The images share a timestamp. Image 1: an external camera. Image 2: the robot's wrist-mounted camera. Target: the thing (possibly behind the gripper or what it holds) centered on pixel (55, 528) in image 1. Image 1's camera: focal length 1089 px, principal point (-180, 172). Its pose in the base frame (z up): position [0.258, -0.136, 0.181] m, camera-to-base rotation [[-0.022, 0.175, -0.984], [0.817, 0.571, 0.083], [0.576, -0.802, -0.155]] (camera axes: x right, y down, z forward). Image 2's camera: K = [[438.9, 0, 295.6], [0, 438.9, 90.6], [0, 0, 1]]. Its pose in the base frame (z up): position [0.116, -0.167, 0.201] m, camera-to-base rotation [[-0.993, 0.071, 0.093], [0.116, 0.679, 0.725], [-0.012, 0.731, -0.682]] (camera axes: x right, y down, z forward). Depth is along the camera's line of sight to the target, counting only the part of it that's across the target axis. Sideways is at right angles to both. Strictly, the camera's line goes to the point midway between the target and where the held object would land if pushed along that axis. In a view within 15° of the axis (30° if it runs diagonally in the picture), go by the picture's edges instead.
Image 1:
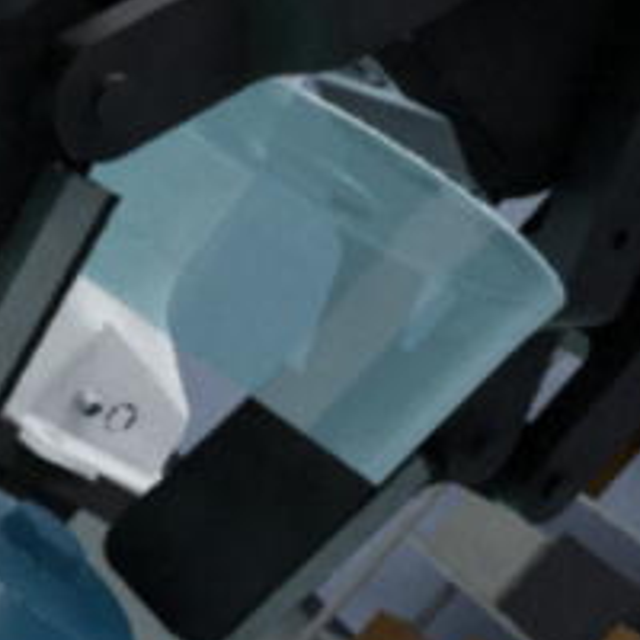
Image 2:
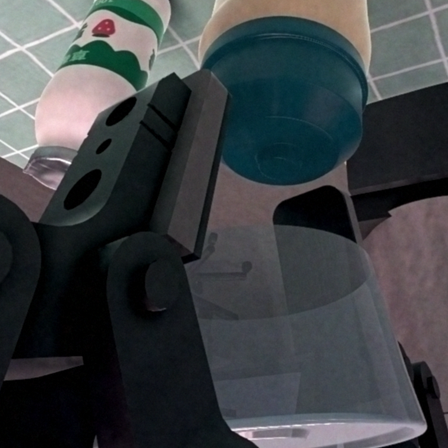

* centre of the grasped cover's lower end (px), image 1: (184, 348)
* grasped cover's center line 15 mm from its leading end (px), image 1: (261, 244)
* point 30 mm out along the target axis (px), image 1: (208, 341)
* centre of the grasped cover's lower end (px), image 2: (252, 281)
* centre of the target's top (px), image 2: (279, 169)
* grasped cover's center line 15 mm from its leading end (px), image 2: (254, 368)
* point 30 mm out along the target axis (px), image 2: (273, 297)
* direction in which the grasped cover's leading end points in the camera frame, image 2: [-0.08, -0.72, 0.69]
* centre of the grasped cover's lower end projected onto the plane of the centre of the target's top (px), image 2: (261, 162)
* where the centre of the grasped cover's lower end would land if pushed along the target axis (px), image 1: (38, 529)

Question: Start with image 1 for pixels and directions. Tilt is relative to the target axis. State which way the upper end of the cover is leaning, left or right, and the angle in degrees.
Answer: Left, 2 degrees

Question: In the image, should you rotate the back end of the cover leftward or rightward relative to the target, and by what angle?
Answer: Rightward, 2°

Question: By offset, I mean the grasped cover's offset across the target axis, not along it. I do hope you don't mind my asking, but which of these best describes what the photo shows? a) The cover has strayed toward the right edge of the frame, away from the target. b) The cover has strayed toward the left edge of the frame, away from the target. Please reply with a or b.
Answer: b

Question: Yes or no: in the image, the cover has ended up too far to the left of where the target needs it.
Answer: Yes

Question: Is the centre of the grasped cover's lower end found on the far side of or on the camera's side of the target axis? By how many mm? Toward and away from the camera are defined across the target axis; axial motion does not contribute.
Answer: 4.9 mm to the camera's side

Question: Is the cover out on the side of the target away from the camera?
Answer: No

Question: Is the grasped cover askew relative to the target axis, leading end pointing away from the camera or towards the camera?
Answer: towards

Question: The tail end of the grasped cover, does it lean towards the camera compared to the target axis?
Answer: no

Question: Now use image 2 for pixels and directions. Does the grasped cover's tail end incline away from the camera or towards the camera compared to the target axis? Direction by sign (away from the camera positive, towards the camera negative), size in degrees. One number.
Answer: -1
